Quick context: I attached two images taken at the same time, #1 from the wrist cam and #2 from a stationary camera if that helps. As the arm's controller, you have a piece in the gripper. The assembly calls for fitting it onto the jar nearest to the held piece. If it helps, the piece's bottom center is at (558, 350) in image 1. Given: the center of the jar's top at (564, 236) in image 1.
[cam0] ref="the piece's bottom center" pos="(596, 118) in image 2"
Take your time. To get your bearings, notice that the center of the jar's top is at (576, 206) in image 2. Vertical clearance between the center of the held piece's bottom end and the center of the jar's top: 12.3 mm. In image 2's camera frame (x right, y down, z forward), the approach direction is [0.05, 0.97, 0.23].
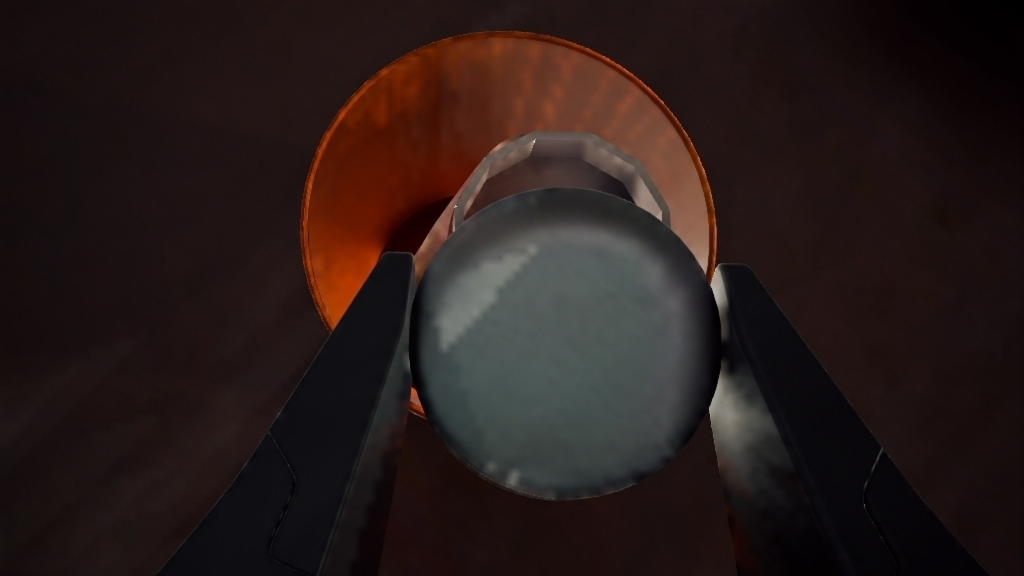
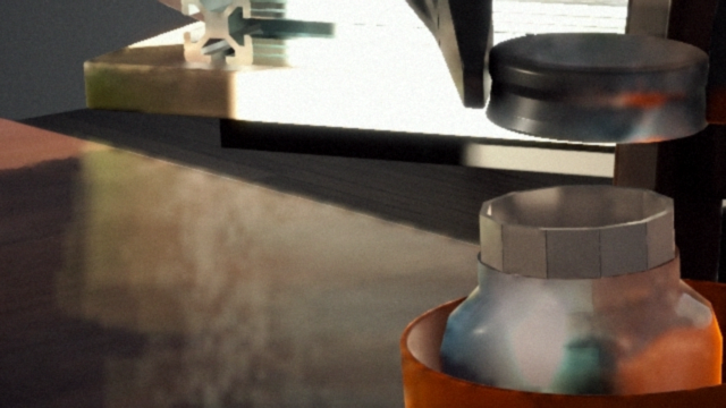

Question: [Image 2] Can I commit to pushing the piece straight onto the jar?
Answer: Not yet. Swing the piece's top 4° to the left, pivoting on its bottom. Move the piece 4.1 mm to the left and 19.7 mm toward the viewer. Then slide it straight on.
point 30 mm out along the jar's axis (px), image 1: (600, 181)
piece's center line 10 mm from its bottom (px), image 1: (564, 339)
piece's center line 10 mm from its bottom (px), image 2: (598, 66)
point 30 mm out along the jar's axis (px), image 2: (572, 44)
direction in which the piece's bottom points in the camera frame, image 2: [-0.01, 0.97, 0.26]
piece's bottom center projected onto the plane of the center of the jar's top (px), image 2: (598, 181)
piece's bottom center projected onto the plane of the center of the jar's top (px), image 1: (546, 359)
